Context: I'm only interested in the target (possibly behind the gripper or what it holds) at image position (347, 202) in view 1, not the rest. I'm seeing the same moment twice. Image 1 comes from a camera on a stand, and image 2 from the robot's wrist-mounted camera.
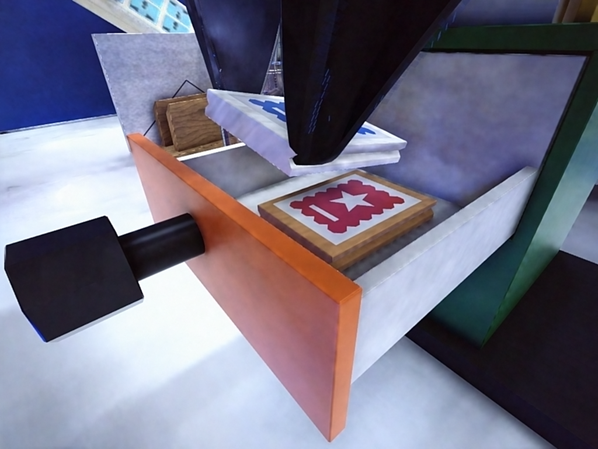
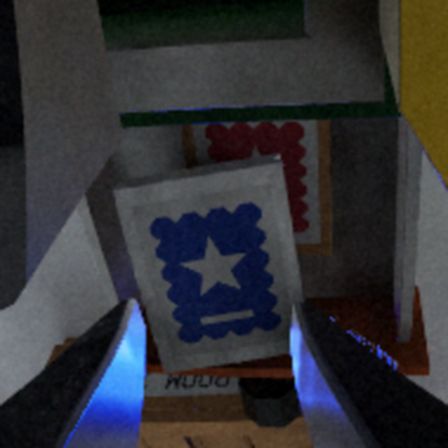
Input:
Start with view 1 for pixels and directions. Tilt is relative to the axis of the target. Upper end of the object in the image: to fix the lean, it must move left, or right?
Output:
left
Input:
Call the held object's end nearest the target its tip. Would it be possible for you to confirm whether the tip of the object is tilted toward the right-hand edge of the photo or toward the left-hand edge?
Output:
It is tilted toward the left-hand edge.
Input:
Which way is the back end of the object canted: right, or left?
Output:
It's canted right.
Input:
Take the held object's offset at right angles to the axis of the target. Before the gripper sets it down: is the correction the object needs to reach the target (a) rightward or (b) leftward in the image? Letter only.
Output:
a
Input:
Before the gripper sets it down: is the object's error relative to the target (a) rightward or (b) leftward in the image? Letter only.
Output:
b
